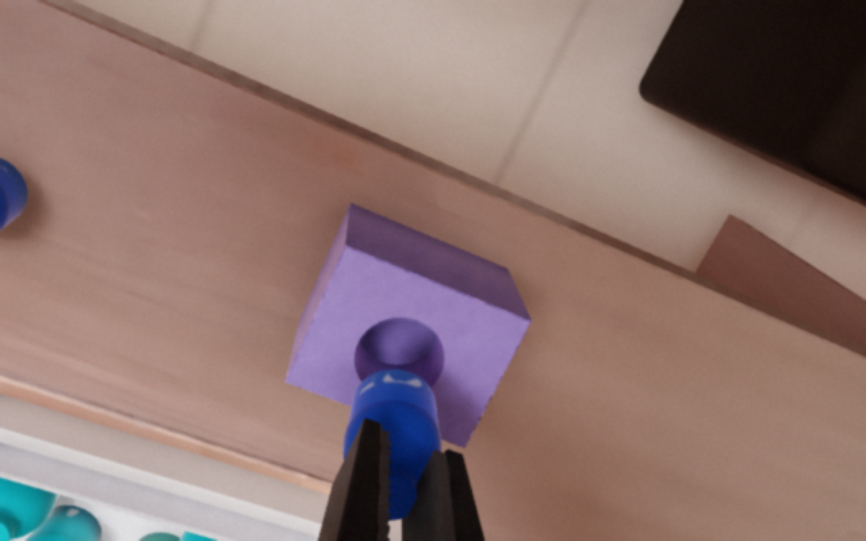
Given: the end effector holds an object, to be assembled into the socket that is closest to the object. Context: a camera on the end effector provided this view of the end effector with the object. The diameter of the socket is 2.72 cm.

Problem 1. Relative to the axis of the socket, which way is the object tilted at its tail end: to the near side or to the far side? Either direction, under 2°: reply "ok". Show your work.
If it were straight, the object would be seen about 29° from end-on
It's seen about 34° from end-on
Its tail end leans 34 - 29 = 5° to the far side, so its leading end points to the near side
=> Far side

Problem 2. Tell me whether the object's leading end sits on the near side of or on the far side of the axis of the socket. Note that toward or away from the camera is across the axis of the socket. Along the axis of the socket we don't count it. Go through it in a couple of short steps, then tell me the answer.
Leading end at (394, 403), socket at (399, 359)
Gap along the axis ≈ 17.6 mm
Pushed straight in, it lands at (392, 375)
Its miss has a component of 15.8 px to the far side
Scale that way ≈ 2.99 px/mm
Offset = 15.8 / 2.99 = 5.3 mm
=> Far side

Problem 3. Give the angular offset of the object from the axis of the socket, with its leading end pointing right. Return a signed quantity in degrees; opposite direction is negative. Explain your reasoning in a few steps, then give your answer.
Leading end at (394, 403)
30 mm back along its center line: (391, 471)
If it were straight, that would be at (396, 461)
The difference has a component of 5.3 px left
At about 4.02 px/mm, that's 5.3 / 4.02 = 1.3 mm
Its tail end leans asin(1.3 / 30) = 2° that way, so its leading end points right
=> 2

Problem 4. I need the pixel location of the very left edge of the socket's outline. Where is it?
(354, 361)

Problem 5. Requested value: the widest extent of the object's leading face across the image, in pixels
83

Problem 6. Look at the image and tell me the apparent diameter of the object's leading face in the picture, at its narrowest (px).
70

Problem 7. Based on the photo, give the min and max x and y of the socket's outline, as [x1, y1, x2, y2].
[354, 317, 444, 399]

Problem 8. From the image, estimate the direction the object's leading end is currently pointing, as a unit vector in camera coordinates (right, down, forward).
[-0.02, -0.42, 0.91]

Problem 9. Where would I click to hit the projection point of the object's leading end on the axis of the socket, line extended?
(401, 386)
